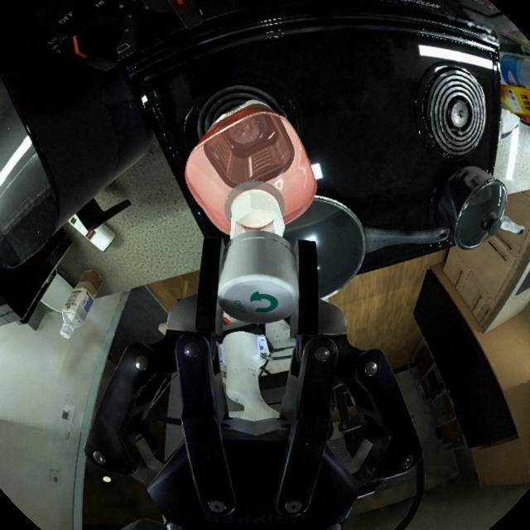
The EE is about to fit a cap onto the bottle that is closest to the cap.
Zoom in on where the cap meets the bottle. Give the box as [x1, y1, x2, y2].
[160, 160, 340, 340]
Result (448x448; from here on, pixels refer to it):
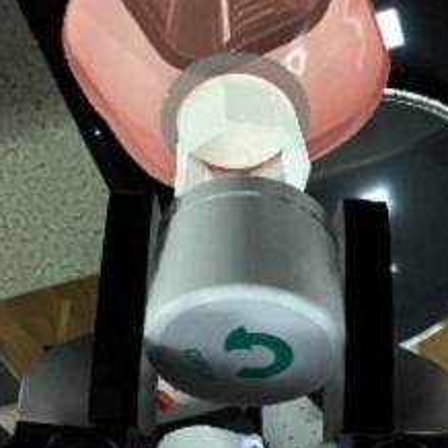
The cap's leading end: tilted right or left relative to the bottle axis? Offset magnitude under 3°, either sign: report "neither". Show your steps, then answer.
Leading end at (246, 248)
20 mm back along its center line: (244, 341)
If it were straight, that would be at (254, 334)
The difference has a component of 10.6 px left
At about 6.75 px/mm, that's 10.6 / 6.75 = 1.6 mm
Its back end leans asin(1.6 / 20) = 5° that way, so its leading end points right
=> Right
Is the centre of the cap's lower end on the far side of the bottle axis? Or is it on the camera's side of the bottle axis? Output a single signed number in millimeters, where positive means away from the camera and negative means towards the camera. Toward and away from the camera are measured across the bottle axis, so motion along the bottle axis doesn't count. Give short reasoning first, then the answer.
Leading end at (246, 248), bottle at (242, 181)
Gap along the axis ≈ 14.9 mm
Pushed straight on, it lands at (242, 198)
Its miss has a component of 17.3 px away from the camera
Scale that way ≈ 4.35 px/mm
Offset = 17.3 / 4.35 = 4.0 mm
=> +4.0
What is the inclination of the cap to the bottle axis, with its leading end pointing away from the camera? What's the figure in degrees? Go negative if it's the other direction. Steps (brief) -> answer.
Leading end at (246, 248)
20 mm back along its center line: (244, 341)
If it were straight, that would be at (254, 334)
The difference has a component of 5.9 px away from the camera
At about 4.46 px/mm, that's 5.9 / 4.46 = 1.3 mm
Its back end leans asin(1.3 / 20) = 4° that way, so its leading end points towards the camera
=> -4
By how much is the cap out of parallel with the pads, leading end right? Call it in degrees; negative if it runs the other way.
0
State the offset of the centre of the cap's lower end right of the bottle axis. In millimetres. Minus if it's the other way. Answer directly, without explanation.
-0.4
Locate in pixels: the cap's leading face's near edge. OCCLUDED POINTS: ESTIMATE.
(239, 174)
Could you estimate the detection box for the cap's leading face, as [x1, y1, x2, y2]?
[156, 175, 337, 307]
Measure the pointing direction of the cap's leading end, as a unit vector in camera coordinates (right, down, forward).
[0.00, -0.71, 0.71]
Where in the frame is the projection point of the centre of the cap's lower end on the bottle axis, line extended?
(247, 229)
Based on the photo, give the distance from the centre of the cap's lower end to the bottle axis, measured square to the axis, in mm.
4.0 mm
